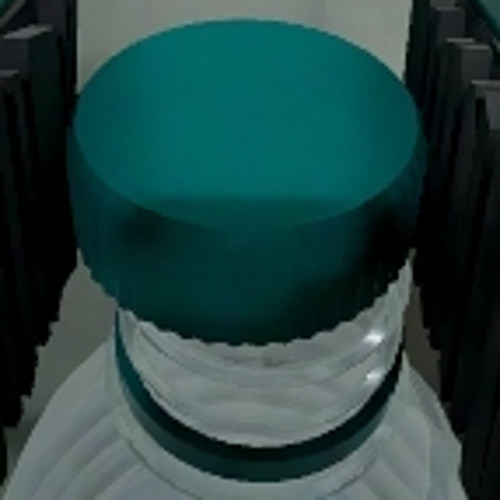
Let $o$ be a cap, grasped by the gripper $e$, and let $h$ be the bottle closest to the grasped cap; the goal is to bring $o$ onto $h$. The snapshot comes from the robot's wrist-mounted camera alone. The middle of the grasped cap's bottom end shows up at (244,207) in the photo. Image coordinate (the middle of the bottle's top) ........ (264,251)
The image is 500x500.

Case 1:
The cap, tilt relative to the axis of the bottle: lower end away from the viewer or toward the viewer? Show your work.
Lower end at (244,207)
10 mm back along its center line: (246,125)
If it were straight, that would be at (248,129)
The difference has a component of 3.4 px away from the viewer
At about 7.55 px/mm, that's 3.4 / 7.55 = 0.5 mm
Its rear end leans asin(0.5 / 10) = 3° that way, so its lower end points toward the viewer
So: toward

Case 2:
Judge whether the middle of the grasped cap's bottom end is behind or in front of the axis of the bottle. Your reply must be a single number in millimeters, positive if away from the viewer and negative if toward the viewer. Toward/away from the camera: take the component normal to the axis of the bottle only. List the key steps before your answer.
Lower end at (244,207), bottle at (264,251)
Gap along the axis ≈ 2.9 mm
Pushed straight on, it lands at (243,228)
Its miss has a component of 22.0 px away from the viewer
Scale that way ≈ 7.92 px/mm
Offset = 22.0 / 7.92 = 2.8 mm
So: +2.8

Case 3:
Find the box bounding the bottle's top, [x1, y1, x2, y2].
[116, 152, 413, 383]

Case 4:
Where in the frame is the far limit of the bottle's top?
(268,150)

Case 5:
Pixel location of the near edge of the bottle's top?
(258,384)

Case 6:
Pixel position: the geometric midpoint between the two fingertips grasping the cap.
(244,81)

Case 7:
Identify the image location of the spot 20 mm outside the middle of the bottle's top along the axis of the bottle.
(275,86)
